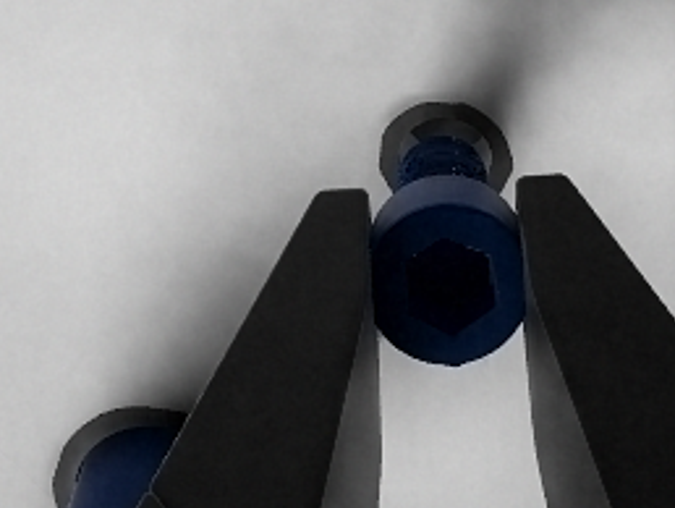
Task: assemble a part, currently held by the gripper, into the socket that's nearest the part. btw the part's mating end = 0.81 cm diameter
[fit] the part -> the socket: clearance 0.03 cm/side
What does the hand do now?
Swing the part's tail end 2.0° to the left and 14.5° further from the camera, pivoting on its leading end. Then push it straight in.
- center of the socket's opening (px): (444, 159)
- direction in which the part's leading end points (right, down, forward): [0.00, -0.08, 1.00]
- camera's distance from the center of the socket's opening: 16.3 cm
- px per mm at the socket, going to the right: 10.7
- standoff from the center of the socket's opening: 3 mm
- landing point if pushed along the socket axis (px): (443, 160)
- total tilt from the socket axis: 14.7°
